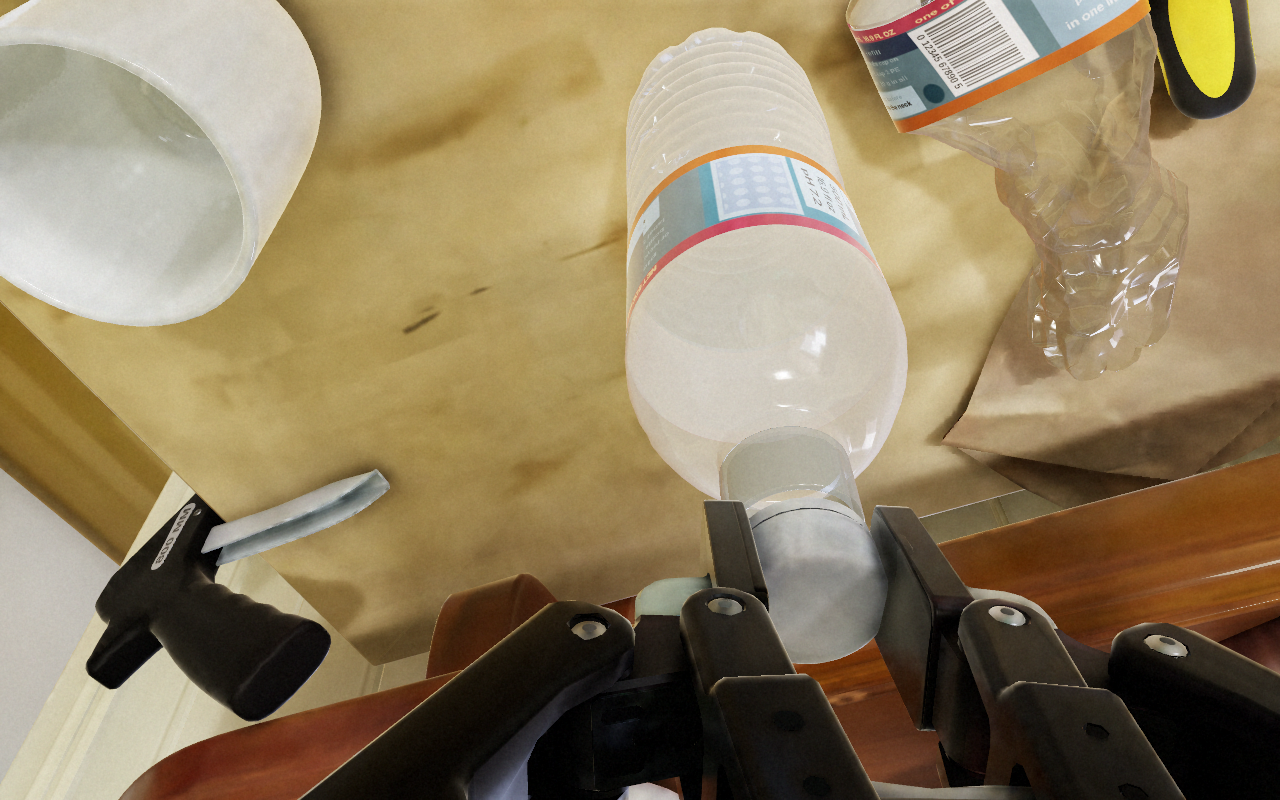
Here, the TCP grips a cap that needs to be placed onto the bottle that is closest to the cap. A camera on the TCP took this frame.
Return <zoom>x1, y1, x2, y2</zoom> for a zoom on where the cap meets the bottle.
<zoom>630, 460, 890, 720</zoom>
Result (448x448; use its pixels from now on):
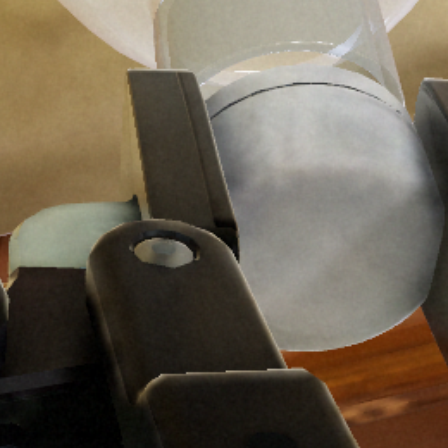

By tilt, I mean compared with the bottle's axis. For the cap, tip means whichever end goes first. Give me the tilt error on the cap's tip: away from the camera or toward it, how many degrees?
Away from the camera, 10.5°

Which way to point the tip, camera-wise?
Toward the camera.

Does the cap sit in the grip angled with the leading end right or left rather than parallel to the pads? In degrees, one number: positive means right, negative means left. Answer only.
-1.0

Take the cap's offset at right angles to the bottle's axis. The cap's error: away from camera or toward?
Away from the camera.

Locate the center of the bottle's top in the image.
(284,127)

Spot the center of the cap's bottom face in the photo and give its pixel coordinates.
(293,163)

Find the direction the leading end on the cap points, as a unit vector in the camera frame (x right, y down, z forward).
[-0.01, -0.48, 0.88]

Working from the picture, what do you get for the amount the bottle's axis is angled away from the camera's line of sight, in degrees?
48.6

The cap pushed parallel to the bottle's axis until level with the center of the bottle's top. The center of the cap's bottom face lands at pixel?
(287,133)

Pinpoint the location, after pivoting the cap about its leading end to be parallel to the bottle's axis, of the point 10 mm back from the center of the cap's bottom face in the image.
(307,239)

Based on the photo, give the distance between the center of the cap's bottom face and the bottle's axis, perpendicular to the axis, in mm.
1.0
